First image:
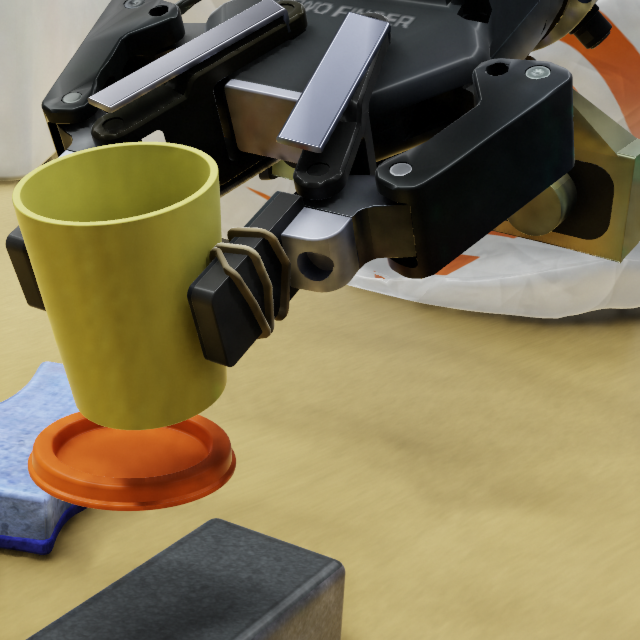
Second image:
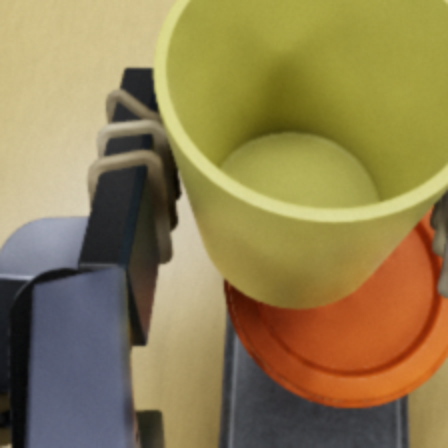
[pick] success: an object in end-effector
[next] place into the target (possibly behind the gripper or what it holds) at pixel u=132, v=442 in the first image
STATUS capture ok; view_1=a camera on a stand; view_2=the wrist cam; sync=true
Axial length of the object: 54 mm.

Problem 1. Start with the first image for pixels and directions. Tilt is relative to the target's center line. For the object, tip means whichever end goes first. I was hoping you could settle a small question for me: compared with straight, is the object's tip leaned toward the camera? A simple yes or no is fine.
No
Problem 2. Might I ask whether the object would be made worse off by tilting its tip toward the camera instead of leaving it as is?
No
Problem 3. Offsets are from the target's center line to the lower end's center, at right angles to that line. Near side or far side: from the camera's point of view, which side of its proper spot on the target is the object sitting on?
Near side
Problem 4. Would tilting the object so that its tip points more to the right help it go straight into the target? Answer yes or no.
no
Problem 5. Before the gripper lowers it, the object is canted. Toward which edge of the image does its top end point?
Left
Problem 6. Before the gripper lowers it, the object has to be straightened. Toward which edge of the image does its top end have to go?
Right
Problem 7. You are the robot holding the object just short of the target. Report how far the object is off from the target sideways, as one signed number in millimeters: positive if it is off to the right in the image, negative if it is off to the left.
+4 mm
